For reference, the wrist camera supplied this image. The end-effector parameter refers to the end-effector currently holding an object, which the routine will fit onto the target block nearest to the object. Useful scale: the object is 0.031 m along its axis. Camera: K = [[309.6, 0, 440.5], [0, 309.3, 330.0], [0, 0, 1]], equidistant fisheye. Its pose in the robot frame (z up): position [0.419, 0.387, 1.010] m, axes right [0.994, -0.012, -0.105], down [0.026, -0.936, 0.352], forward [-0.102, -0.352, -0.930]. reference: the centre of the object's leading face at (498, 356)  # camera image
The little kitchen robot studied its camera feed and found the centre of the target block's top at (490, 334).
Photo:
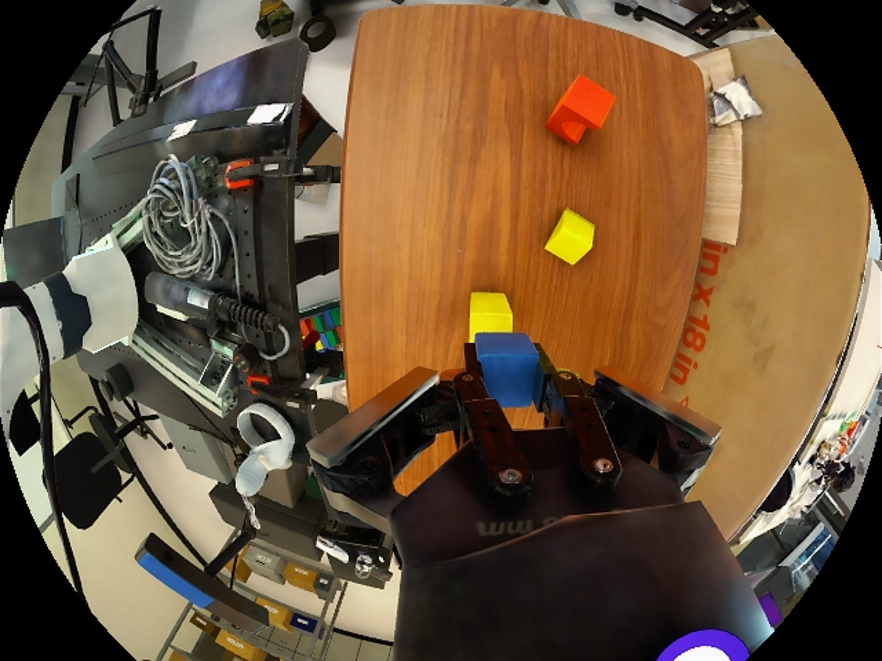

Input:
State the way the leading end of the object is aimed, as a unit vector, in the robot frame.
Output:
[-0.06, 0.00, -1.00]

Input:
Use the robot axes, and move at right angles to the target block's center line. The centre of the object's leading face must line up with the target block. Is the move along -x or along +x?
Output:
-x

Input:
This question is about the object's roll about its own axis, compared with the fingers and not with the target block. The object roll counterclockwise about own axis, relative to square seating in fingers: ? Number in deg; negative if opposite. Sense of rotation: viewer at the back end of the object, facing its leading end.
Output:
-0.6

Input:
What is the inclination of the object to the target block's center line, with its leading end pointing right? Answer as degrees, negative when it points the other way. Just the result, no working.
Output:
-3.7

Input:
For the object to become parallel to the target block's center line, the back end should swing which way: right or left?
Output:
left

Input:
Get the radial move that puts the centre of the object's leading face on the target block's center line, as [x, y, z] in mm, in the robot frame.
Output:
[-2.9, -0.6, 0.0]

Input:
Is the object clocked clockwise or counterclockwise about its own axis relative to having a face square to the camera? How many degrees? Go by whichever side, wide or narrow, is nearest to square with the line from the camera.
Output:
20.2° clockwise

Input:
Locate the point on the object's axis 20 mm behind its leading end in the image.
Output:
(503, 372)

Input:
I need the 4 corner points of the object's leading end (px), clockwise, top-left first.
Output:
(473, 330), (527, 332), (521, 379), (471, 378)

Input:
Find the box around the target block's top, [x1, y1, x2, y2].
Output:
[468, 313, 513, 354]

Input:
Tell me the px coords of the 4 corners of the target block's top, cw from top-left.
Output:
(469, 313), (513, 314), (510, 354), (468, 353)

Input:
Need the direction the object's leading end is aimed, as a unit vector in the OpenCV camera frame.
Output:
[0.04, -0.35, 0.94]

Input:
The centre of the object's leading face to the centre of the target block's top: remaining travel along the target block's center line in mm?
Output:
Can't tell exactly at this size: probably 27 to 49 mm. A closer look would help.

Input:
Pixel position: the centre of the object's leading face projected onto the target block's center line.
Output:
(493, 356)

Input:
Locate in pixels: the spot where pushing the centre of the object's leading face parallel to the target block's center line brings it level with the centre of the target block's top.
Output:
(495, 333)
